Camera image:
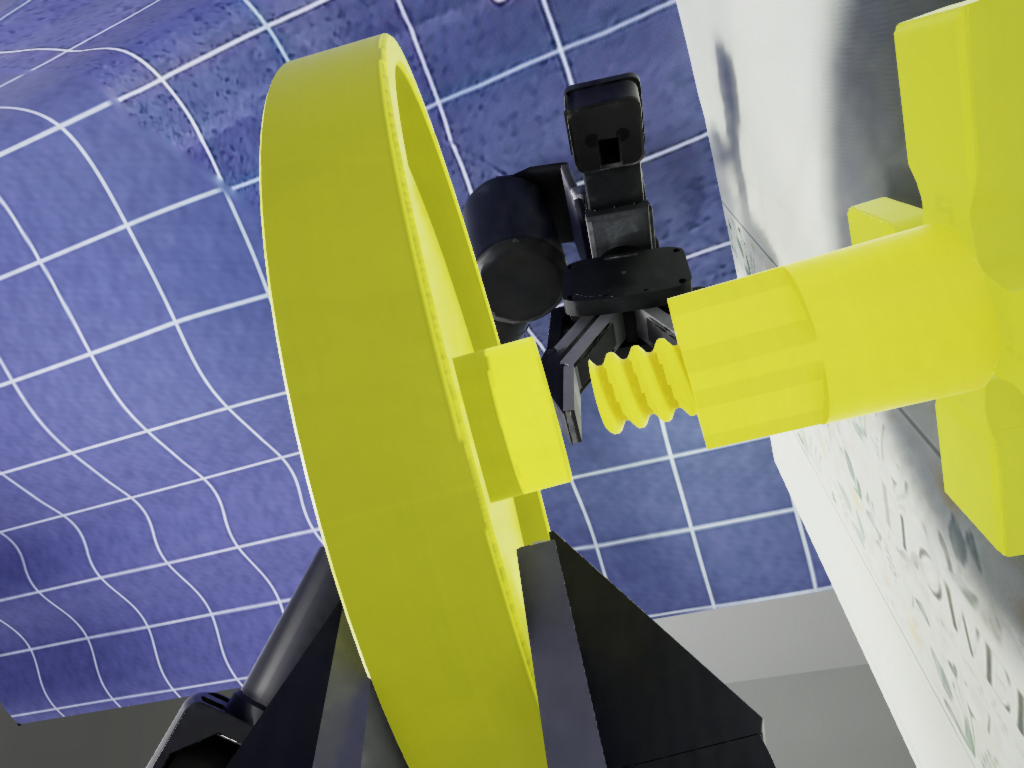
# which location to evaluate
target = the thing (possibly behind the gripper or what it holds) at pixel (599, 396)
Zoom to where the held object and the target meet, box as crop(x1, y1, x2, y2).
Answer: crop(390, 250, 680, 540)
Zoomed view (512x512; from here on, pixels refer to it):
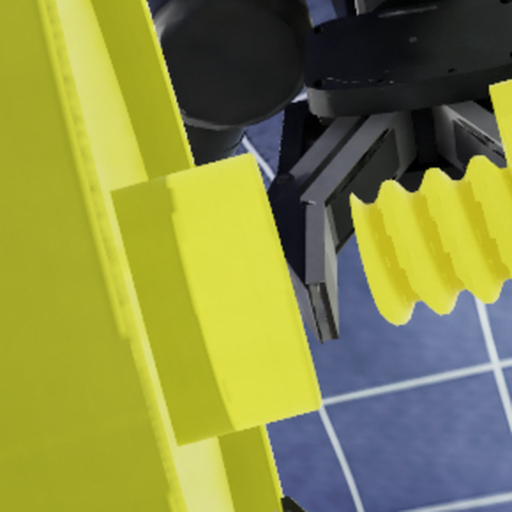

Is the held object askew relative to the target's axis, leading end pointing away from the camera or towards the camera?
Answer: Away

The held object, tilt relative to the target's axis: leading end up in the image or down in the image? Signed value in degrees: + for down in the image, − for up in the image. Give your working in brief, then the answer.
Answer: Leading end at [288, 279]
30 mm back along its center line: [103, 328]
If it were straight, that would be at [112, 324]
The difference has a component of 2.4 px down in the image
At about 6.26 px/mm, that's 2.4 / 6.26 = 0.4 mm
Its back end leans asin(0.4 / 30) = 1° that way, so its leading end points up in the image
Answer: -1

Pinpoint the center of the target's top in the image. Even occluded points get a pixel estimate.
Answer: [369, 259]

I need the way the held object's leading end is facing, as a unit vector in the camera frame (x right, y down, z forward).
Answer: [0.96, -0.26, -0.04]

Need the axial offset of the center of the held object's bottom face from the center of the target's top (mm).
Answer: 13.1 mm

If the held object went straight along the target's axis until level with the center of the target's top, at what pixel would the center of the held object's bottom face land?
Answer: [369, 258]

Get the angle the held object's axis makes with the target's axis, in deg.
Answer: 12°
